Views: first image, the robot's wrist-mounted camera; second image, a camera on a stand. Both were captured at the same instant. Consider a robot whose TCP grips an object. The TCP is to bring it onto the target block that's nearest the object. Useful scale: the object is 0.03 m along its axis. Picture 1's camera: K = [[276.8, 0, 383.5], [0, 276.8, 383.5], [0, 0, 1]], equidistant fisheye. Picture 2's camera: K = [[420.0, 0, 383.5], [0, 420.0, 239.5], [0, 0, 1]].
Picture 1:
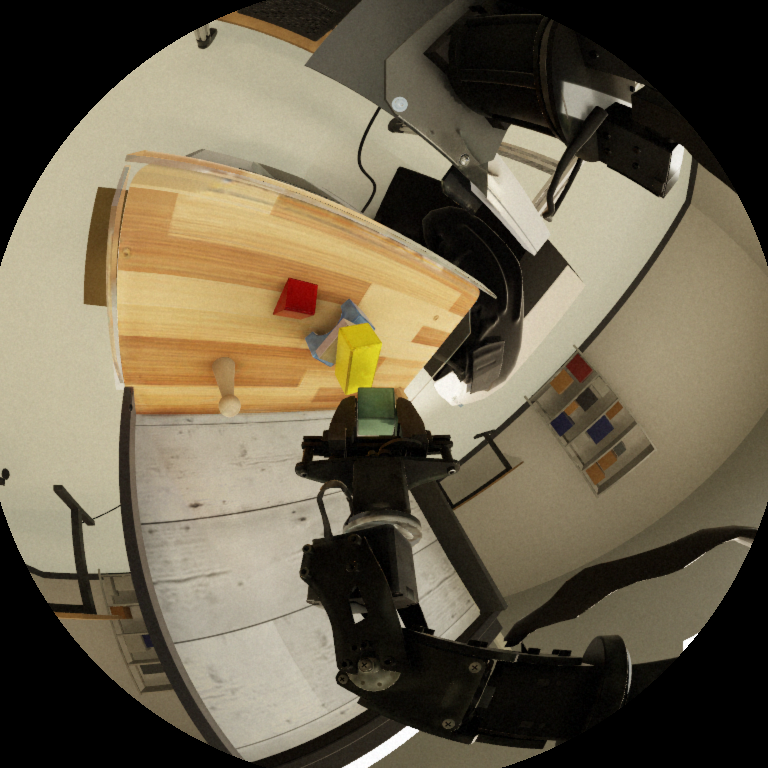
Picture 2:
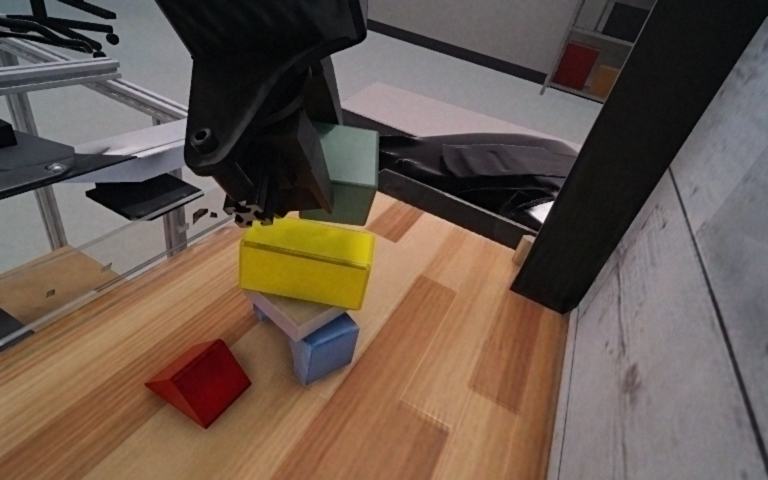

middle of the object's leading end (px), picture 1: [375, 396]
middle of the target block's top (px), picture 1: [363, 371]
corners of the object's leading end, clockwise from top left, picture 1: [357, 386], [394, 386], [391, 405], [358, 405]
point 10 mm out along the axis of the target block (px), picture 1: [368, 380]
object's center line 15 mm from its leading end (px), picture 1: [375, 411]
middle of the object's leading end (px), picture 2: [334, 195]
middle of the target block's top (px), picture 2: [312, 236]
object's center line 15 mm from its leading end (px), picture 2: [338, 175]
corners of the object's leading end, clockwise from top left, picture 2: [305, 165], [367, 174], [365, 227], [297, 219]
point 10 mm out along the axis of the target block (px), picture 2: [314, 219]
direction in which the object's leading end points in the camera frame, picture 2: [-0.21, 0.48, 0.85]
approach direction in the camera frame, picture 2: [-0.20, 0.80, 0.56]
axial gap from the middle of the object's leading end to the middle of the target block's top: 23.6 mm
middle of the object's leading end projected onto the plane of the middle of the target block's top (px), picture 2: [327, 238]
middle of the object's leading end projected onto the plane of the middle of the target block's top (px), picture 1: [363, 376]
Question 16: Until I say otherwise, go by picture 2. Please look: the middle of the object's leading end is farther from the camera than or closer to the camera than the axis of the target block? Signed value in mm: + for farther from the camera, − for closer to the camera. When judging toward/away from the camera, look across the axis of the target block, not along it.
0.7
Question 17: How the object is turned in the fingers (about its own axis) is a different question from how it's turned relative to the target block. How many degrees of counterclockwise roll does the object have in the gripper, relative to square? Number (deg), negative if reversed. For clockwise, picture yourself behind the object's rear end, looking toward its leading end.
-1
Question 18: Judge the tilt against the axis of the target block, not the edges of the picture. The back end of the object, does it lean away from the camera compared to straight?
No
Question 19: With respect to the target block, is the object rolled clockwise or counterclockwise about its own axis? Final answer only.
counterclockwise
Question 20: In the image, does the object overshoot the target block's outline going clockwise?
No.
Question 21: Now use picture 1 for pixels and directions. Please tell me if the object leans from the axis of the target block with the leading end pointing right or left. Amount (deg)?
24 degrees right
